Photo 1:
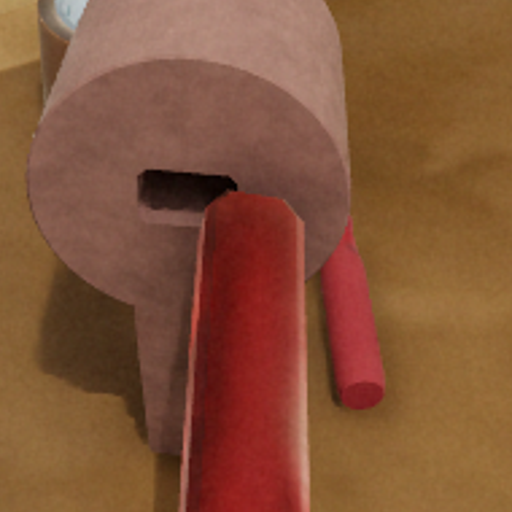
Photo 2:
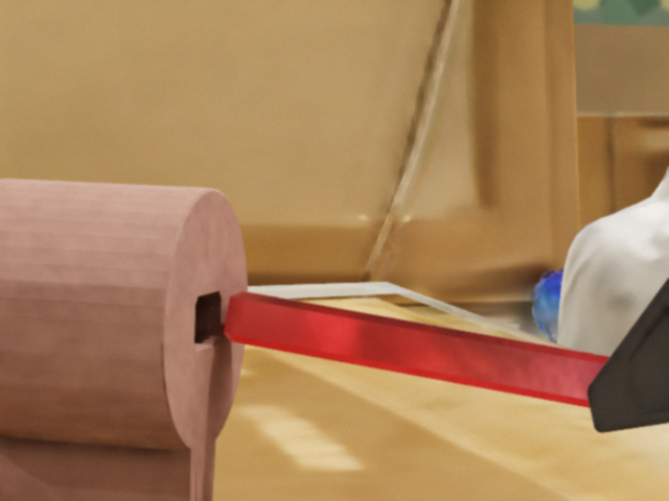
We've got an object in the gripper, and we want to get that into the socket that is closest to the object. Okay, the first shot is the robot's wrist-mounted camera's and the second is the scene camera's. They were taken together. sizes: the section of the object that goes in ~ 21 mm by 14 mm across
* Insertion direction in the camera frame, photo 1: [-0.01, -0.62, 0.79]
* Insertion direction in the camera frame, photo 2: [-0.96, -0.05, 0.26]

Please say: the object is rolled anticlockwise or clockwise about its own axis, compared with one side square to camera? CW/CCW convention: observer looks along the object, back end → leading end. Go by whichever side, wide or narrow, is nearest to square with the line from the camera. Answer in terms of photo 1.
Clockwise
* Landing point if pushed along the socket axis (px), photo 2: (224, 314)
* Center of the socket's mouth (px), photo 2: (208, 320)
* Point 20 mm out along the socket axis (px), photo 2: (279, 325)
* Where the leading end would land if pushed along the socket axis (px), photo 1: (251, 204)
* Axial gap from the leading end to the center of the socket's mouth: 2.3 mm
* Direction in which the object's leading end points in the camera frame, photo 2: [-0.96, -0.17, 0.24]

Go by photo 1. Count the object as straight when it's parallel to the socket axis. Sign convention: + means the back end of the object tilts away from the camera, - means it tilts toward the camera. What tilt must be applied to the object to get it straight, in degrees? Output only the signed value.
-7

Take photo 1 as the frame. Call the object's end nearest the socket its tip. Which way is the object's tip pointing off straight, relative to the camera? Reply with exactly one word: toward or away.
toward
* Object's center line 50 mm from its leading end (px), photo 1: (243, 404)
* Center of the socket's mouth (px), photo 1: (186, 199)

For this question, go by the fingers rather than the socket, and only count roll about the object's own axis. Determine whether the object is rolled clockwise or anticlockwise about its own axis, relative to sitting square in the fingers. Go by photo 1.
Clockwise
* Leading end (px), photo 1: (251, 210)
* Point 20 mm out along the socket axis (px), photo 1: (177, 260)
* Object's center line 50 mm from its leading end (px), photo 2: (408, 347)

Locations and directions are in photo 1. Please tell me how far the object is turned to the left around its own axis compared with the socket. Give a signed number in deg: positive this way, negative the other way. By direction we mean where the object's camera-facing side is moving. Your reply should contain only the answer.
-7

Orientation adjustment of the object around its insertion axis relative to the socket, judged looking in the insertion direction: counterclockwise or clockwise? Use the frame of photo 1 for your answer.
counterclockwise
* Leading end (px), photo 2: (232, 315)
